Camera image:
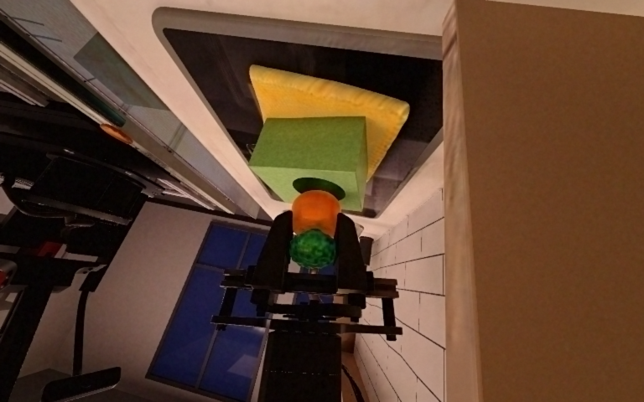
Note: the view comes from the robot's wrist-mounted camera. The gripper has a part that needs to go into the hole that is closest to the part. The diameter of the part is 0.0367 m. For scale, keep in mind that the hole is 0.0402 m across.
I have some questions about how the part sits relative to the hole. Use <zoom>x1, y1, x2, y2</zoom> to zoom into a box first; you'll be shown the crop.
<zoom>210, 160, 370, 320</zoom>
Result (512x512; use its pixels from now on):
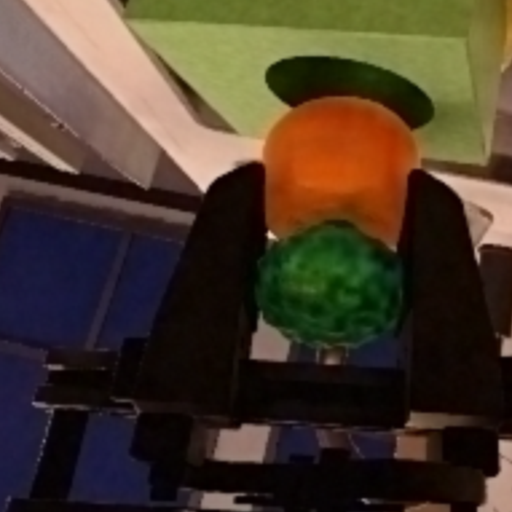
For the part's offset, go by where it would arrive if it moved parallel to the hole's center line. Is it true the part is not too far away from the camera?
No
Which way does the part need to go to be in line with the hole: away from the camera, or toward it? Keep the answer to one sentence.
It needs to go toward the camera.
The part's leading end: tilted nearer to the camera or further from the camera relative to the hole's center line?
further
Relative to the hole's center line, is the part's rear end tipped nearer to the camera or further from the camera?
nearer
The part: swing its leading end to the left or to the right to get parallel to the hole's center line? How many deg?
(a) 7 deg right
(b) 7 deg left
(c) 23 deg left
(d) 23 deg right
a
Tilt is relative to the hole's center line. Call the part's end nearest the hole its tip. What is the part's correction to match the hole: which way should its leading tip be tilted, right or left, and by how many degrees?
Right, 7 degrees
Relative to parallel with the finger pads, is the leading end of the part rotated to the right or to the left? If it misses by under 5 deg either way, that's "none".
none
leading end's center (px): (342, 141)
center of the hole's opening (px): (349, 98)
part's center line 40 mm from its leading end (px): (332, 295)
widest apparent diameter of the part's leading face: 140 px
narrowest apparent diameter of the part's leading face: 90 px
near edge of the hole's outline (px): (357, 60)
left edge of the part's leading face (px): (272, 131)
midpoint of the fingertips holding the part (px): (339, 180)
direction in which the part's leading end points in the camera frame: [0.03, -0.76, 0.65]
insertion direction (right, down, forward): [0.21, -0.91, 0.35]
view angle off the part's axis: 50 deg
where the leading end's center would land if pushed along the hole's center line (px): (350, 110)
